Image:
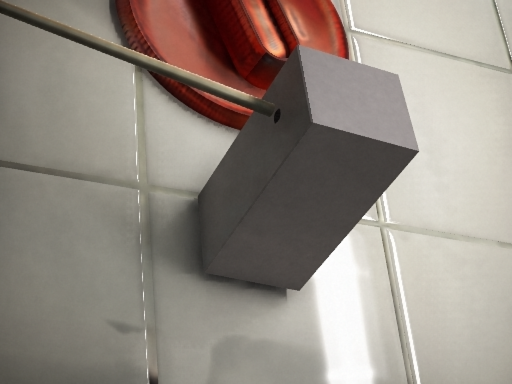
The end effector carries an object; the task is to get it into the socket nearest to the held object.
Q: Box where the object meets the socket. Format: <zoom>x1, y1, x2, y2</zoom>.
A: <zoom>200, 60, 330, 190</zoom>
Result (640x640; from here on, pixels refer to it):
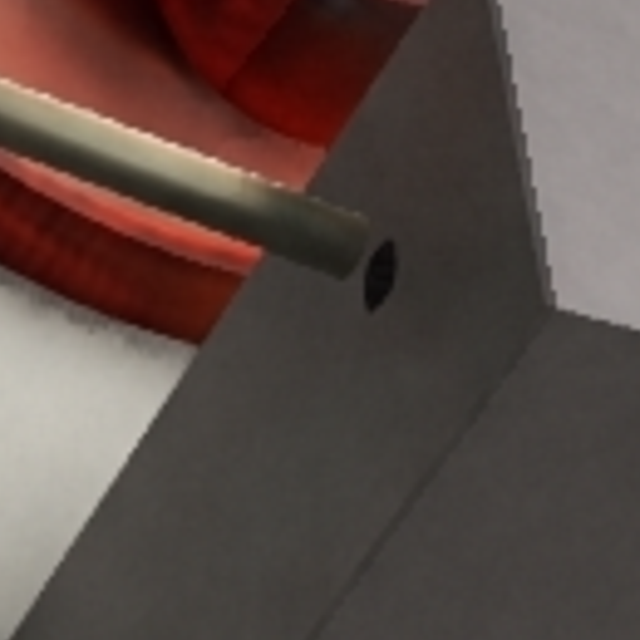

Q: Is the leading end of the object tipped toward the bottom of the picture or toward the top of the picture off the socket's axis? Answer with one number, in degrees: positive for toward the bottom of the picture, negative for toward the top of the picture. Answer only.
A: +6

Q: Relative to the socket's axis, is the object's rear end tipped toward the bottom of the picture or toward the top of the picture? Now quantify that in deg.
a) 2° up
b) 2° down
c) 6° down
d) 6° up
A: d

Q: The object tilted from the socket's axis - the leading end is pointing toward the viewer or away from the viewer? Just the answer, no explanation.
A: toward

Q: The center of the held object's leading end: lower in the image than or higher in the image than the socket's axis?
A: higher

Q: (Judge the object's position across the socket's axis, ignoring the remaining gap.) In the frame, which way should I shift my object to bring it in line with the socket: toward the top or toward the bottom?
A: bottom

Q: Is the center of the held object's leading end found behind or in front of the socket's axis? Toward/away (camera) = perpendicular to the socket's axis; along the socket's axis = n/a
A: in front

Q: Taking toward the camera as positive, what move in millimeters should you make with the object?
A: -2.3 mm

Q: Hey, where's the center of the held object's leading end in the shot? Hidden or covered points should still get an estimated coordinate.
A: (353,248)

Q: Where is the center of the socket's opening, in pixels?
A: (380,275)

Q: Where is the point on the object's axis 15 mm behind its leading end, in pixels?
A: (163,176)

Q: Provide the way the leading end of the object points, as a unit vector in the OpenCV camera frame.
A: [0.89, 0.31, 0.34]

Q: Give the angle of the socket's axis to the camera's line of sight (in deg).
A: 67

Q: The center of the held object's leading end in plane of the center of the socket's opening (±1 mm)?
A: no

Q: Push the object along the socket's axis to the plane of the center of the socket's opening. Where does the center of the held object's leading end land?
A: (397,260)

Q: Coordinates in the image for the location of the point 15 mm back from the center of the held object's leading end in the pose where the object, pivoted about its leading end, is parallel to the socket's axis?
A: (161,197)

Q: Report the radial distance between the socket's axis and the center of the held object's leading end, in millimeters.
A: 2.7
